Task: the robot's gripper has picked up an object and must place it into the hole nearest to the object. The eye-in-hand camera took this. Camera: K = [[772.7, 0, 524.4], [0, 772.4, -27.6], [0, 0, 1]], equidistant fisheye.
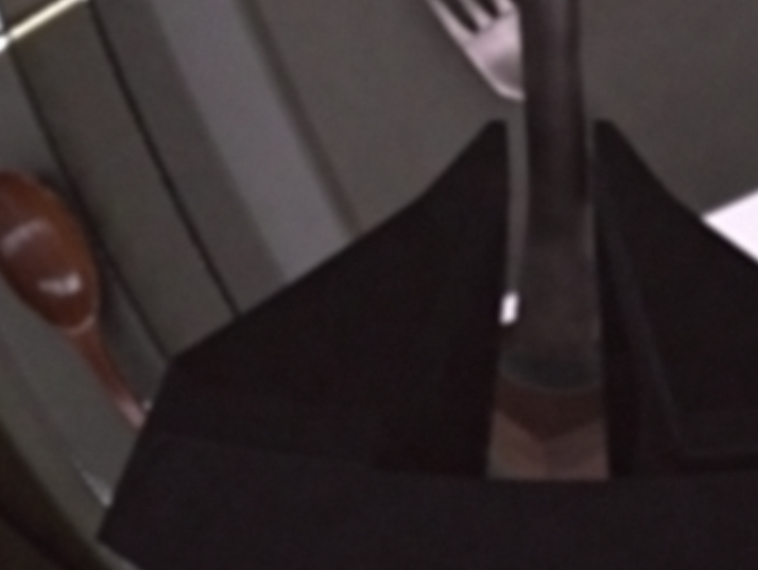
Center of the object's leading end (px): (554, 356)
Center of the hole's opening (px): (553, 368)
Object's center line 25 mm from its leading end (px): (552, 292)
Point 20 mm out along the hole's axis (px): (549, 326)
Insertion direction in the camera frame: [0.07, 0.81, 0.59]
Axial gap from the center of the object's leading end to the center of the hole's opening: 0 mm
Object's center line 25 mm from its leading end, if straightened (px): (549, 302)
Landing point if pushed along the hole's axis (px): (554, 356)
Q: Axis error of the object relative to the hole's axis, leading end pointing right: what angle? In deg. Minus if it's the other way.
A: -1.4
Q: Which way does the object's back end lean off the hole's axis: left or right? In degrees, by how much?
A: 1.4 degrees right
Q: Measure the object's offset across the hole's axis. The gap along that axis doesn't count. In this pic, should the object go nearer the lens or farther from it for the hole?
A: Nearer
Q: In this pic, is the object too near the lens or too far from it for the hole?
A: Too far
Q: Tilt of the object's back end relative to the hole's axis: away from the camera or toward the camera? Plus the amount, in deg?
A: 4.9 degrees away
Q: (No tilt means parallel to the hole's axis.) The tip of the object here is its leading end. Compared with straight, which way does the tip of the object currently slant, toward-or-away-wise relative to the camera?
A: Toward the camera
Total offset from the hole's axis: 3 mm
